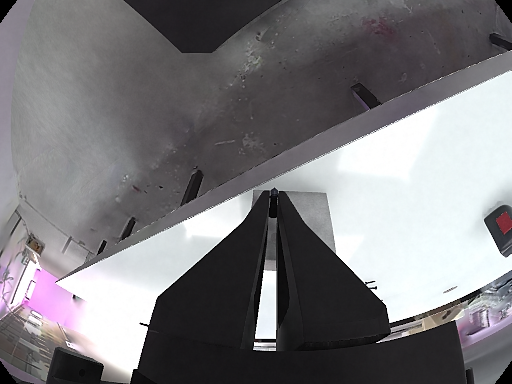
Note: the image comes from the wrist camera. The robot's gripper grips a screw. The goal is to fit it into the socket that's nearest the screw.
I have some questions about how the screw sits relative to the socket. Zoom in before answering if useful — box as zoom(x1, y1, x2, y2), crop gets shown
zoom(220, 180, 320, 280)
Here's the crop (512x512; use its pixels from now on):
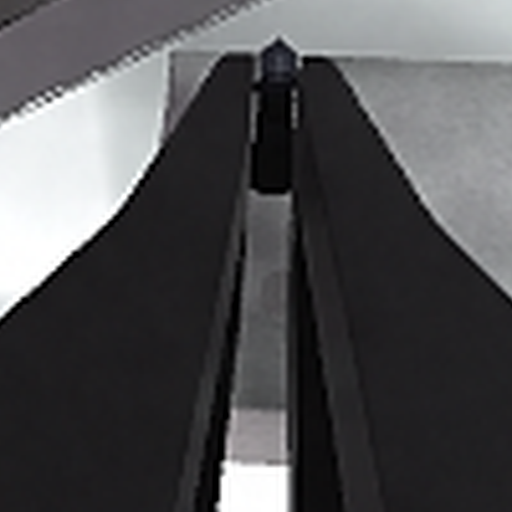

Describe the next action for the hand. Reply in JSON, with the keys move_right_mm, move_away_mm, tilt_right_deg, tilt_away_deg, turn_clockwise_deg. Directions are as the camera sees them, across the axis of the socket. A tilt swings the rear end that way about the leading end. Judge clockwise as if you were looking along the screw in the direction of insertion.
{"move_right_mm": 3.4, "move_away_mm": 2.8, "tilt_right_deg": 0, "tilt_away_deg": 1, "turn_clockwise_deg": 0}

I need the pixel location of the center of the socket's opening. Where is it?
(290, 295)

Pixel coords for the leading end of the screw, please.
(270, 167)

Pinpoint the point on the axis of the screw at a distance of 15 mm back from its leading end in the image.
(277, 67)

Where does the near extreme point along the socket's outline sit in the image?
(288, 324)

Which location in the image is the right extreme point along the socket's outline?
(323, 298)

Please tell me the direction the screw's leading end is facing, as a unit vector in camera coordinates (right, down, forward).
[0.02, 0.68, 0.74]

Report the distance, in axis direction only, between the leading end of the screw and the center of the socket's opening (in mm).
29.1 mm

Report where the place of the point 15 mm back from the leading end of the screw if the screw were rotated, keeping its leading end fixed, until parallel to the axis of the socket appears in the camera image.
(276, 65)

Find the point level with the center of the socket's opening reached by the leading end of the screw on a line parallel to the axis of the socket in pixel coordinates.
(261, 313)

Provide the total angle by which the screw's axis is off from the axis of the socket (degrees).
1.0 deg
